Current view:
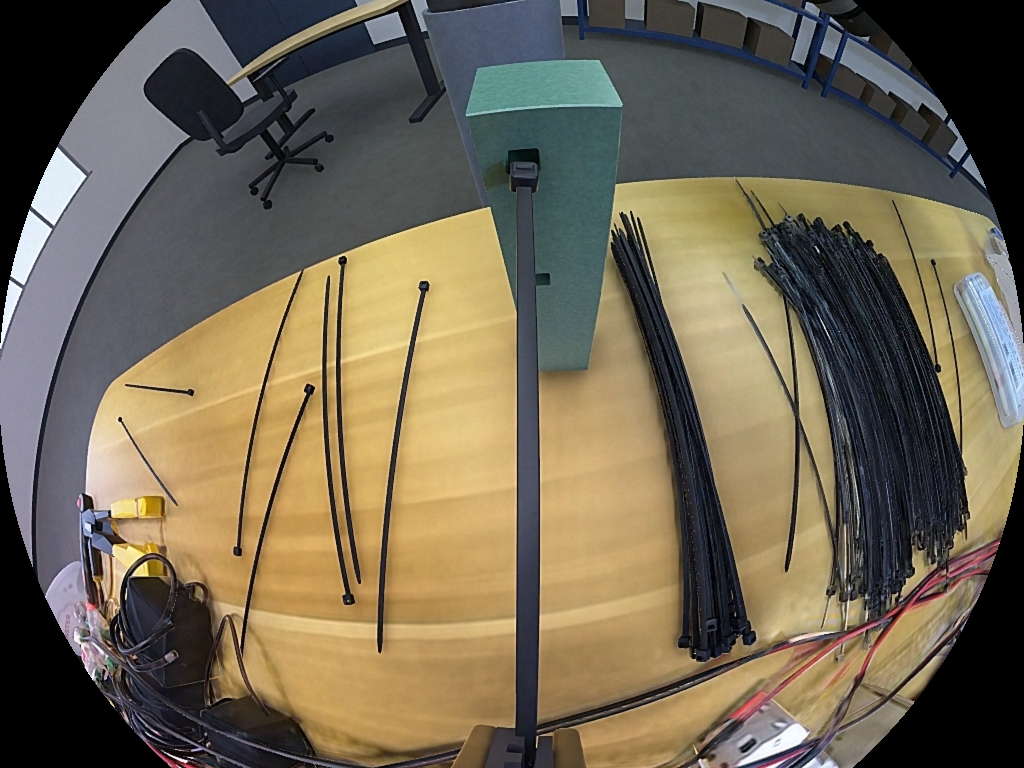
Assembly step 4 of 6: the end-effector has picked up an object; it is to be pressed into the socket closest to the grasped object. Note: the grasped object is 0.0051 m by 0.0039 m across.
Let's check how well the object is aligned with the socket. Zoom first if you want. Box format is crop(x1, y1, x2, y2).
crop(420, 120, 570, 270)
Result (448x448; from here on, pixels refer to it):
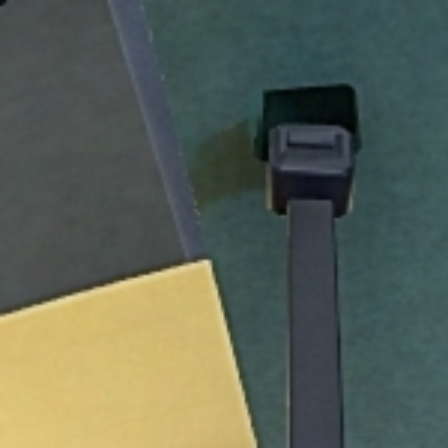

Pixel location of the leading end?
x=309, y=145

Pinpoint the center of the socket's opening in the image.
x=303, y=123

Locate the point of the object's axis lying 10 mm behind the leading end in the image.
x=312, y=246

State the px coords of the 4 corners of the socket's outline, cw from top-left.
x=241, y=93, x=355, y=83, x=362, y=153, x=255, y=162

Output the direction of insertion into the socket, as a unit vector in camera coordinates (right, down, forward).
[0.01, -0.95, 0.32]

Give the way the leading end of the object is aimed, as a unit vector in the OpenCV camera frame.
[0.00, -0.95, 0.31]

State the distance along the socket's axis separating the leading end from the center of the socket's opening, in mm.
2.5

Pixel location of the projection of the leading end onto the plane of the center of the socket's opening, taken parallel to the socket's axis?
x=309, y=123

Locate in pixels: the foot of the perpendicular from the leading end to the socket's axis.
x=303, y=144

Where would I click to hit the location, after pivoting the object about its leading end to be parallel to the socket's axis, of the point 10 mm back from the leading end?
x=310, y=244

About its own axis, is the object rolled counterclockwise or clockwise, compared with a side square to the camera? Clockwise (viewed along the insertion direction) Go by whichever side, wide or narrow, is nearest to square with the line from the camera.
Clockwise

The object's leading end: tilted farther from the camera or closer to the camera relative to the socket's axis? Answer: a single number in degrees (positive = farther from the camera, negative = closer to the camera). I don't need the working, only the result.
-1

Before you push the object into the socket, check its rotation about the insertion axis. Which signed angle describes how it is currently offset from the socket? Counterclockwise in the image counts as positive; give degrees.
-10°

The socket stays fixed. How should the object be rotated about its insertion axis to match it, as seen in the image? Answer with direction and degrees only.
counterclockwise 10 degrees
